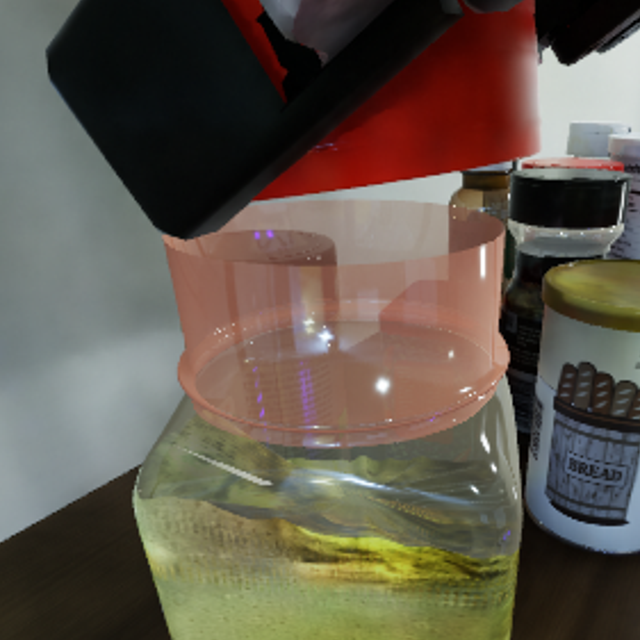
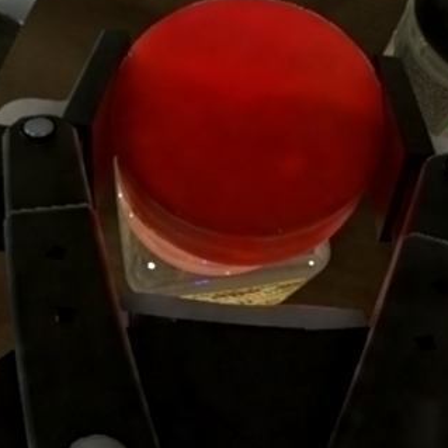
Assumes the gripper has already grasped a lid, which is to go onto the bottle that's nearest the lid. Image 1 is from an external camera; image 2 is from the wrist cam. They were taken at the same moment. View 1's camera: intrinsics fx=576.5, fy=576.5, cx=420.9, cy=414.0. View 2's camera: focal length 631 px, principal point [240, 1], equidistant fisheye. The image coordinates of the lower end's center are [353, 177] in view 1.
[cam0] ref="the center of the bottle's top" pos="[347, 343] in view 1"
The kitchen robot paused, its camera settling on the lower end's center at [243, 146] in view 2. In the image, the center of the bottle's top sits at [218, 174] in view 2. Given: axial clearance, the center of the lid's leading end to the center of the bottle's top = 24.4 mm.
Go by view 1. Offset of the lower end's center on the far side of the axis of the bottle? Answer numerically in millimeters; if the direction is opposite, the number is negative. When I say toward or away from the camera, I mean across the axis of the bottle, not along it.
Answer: 5
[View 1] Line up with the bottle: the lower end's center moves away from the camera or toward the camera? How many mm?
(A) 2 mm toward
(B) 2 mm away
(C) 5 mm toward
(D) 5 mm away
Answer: C
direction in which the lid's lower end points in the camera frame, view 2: [-0.07, 0.64, 0.76]
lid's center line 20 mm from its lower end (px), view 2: [251, 100]
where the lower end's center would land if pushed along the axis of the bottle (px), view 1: [361, 332]
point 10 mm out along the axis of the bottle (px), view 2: [218, 162]
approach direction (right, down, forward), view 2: [-0.04, 0.53, 0.85]
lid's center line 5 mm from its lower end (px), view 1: [347, 140]
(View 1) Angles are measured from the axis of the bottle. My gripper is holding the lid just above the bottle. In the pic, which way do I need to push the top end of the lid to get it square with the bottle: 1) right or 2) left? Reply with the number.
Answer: 1
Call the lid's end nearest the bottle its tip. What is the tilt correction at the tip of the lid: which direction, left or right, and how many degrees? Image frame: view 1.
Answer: Left, 7°
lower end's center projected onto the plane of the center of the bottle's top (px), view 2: [239, 177]
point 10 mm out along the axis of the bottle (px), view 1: [342, 282]
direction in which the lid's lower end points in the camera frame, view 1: [0.13, 0.90, 0.43]
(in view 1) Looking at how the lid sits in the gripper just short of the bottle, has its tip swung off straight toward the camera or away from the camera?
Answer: Its tip has swung 4° toward the camera.
